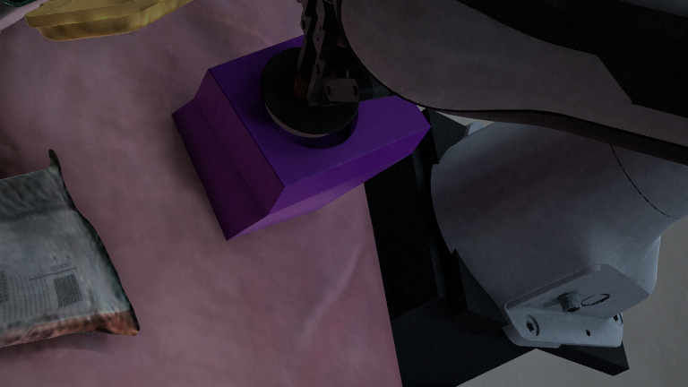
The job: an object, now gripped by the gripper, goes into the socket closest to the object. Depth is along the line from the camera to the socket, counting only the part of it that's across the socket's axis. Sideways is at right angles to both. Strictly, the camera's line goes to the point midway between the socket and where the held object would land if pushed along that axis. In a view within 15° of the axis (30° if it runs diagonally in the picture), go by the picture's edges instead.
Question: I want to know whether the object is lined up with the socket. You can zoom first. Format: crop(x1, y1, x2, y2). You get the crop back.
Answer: crop(220, 0, 450, 230)
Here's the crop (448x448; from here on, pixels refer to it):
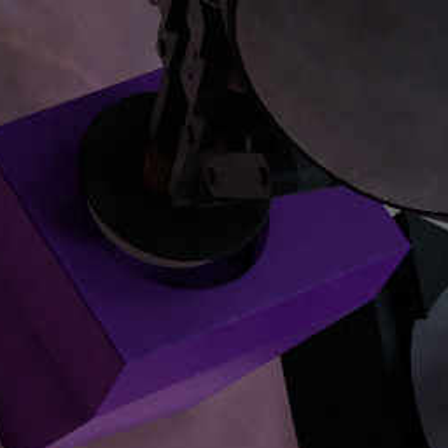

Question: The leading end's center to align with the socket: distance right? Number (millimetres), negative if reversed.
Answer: 3.3

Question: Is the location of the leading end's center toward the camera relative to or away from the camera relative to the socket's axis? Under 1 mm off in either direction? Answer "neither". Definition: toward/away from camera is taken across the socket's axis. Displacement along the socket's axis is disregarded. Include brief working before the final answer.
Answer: Leading end at (165, 198), socket at (175, 203)
Gap along the axis ≈ 3.6 mm
Pushed straight in, it lands at (161, 204)
Its miss has a component of 7.4 px toward the camera
Scale that way ≈ 2.6 px/mm
Offset = 7.4 / 2.6 = 2.8 mm
=> Toward

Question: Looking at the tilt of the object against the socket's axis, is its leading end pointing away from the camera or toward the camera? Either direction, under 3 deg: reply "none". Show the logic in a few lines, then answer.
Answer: Leading end at (165, 198)
10 mm back along its center line: (173, 180)
If it were straight, that would be at (175, 180)
The difference has a component of 1.0 px toward the camera
At about 2.62 px/mm, that's 1.0 / 2.62 = 0.4 mm
Its tail end leans asin(0.4 / 10) = 2° that way, so its leading end points away from the camera
=> none

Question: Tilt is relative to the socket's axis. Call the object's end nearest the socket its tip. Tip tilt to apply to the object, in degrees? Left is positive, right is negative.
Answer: +3°

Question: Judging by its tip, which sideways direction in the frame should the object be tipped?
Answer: Left
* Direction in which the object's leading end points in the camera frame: [-0.27, 0.48, 0.84]
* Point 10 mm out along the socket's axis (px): (185, 186)
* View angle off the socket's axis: 38 deg
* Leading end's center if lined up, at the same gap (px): (178, 197)
